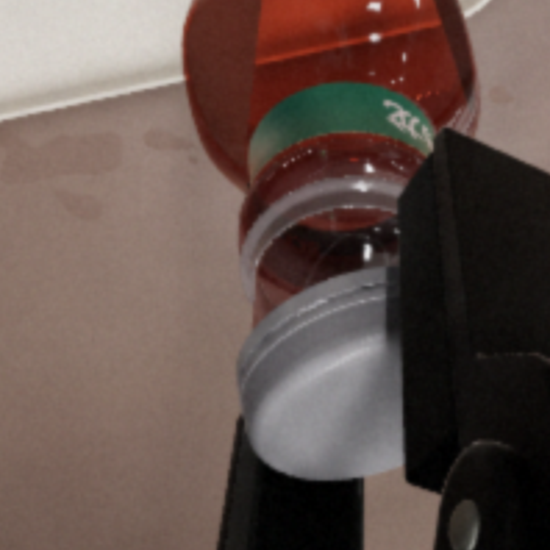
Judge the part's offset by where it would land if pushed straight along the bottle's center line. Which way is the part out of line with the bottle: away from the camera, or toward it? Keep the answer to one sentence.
It is out of line toward the camera.

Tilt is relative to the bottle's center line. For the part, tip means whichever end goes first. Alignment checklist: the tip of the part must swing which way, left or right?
right

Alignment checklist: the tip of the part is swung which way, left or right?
left

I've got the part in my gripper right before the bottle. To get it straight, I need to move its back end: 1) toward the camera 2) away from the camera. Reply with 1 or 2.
1

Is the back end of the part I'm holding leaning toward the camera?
No.
